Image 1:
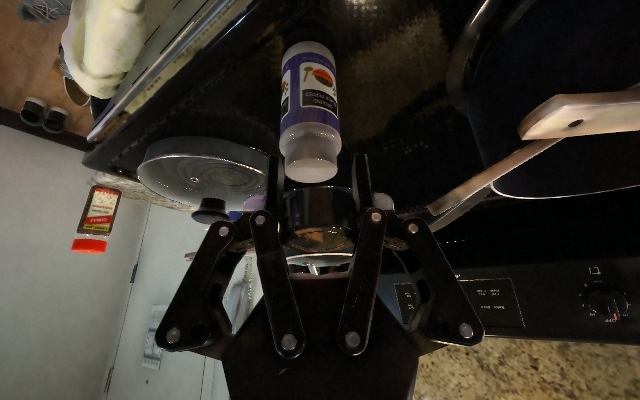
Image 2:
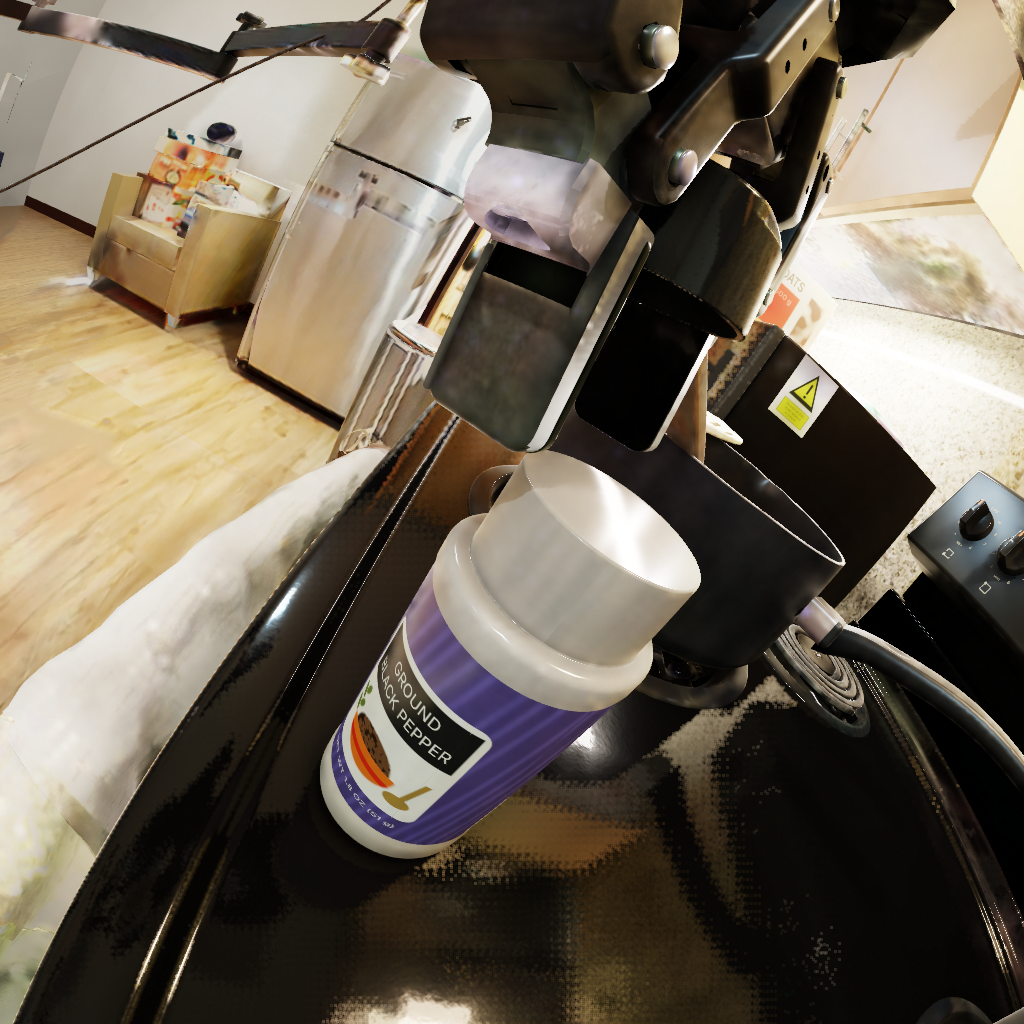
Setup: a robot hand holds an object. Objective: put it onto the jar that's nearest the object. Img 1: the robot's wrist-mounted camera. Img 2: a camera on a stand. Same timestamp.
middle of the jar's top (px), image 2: [616, 514]
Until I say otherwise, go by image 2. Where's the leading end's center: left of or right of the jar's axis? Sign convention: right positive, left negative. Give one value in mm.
-20.4
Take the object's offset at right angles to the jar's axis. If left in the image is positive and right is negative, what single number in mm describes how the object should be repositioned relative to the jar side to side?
-20.4 mm
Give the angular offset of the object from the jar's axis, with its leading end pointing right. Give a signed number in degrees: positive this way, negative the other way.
7.1
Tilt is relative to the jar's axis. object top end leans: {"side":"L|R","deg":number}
{"side":"L","deg":7.1}
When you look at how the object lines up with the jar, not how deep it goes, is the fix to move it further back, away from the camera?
No
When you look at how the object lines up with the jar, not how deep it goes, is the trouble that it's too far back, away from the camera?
Yes
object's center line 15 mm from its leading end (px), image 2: [667, 219]
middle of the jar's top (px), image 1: [311, 172]
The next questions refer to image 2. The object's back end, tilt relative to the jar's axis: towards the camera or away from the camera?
away
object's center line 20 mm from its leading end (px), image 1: [319, 239]
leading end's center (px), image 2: [635, 286]
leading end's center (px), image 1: [318, 206]
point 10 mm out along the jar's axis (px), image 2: [649, 469]
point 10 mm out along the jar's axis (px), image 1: [311, 184]
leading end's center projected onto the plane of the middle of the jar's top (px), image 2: [537, 437]
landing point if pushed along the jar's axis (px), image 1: [316, 155]
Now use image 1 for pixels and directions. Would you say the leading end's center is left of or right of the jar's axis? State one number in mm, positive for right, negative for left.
3.9
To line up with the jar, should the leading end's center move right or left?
left
